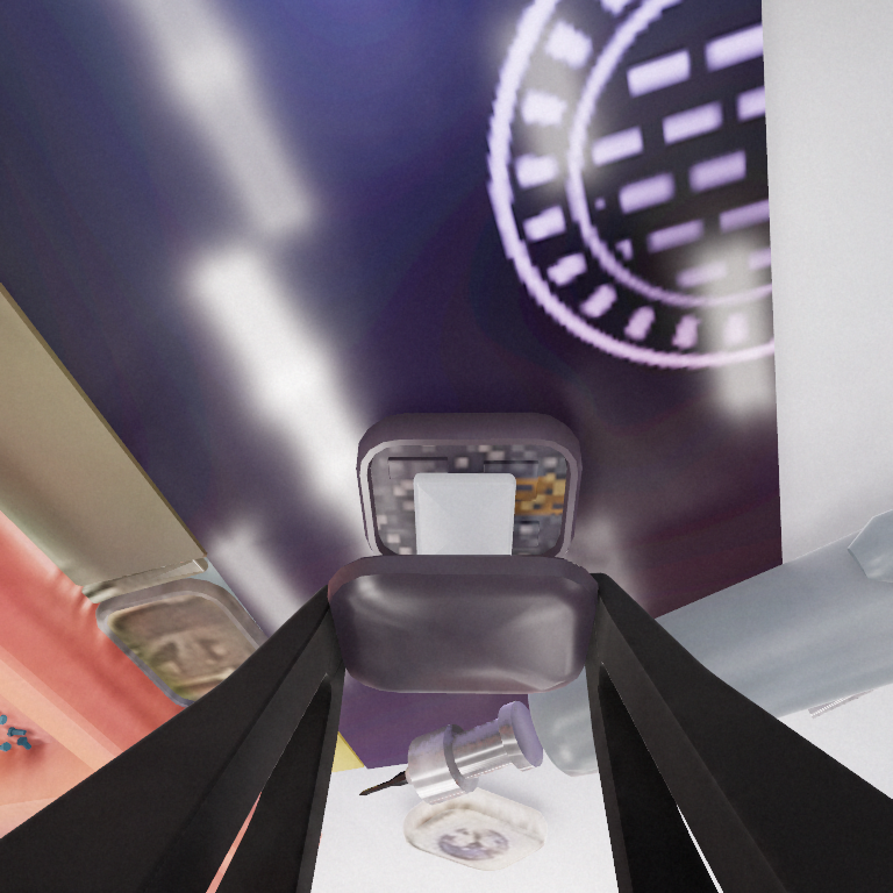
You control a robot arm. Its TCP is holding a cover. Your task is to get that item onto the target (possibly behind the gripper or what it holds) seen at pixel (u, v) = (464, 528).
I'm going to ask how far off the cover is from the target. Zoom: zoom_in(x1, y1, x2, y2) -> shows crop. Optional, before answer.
zoom_in(270, 360, 640, 730)
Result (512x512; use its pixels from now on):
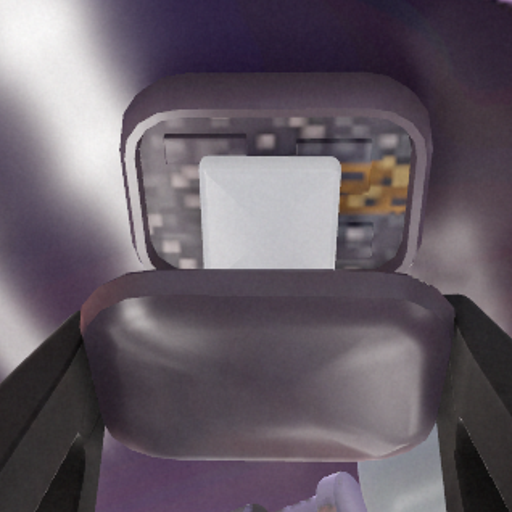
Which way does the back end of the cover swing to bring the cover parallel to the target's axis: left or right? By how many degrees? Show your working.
Leading end at (267, 362)
10 mm back along its center line: (266, 439)
If it were straight, that would be at (266, 435)
The difference has a component of 0.5 px right
At about 8.95 px/mm, that's 0.5 / 8.95 = 0.1 mm
Its back end leans asin(0.1 / 10) = 1° that way, so its leading end points left
=> left, 1°
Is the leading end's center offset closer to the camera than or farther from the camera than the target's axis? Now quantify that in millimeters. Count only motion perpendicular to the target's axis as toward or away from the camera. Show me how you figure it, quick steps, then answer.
Leading end at (267, 362), target at (269, 232)
Gap along the axis ≈ 26.5 mm
Pushed straight on, it lands at (269, 215)
Its miss has a component of 17.0 px closer to the camera
Scale that way ≈ 5.1 px/mm
Offset = 17.0 / 5.1 = 3.3 mm
=> closer, 3.3 mm
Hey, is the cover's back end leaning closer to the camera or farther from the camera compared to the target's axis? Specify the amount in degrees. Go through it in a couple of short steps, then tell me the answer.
If it were straight, the cover would be seen about 51° from end-on
It's seen about 56° from end-on
Its back end leans 56 - 51 = 5° farther from the camera, so its leading end points closer to the camera
=> farther, 5°
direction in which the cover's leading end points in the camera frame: [0.02, -0.65, 0.76]
